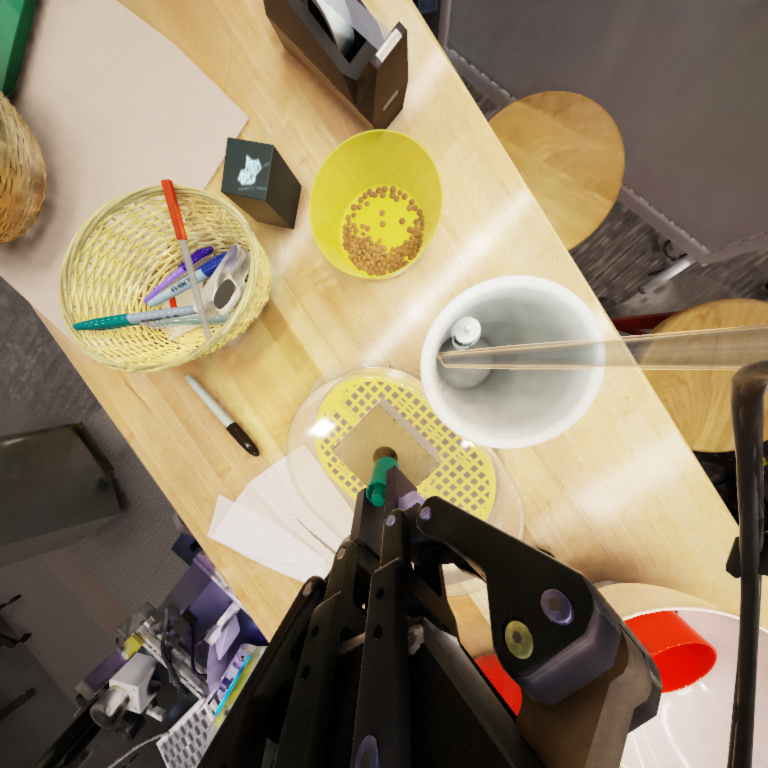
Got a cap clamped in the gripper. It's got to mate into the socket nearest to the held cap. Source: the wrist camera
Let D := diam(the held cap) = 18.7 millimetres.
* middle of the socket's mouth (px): (385, 458)
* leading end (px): (386, 468)
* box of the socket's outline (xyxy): [372, 446, 397, 470]
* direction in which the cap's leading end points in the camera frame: [0.15, -0.13, 0.98]
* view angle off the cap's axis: 29°
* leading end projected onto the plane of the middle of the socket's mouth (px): (389, 459)
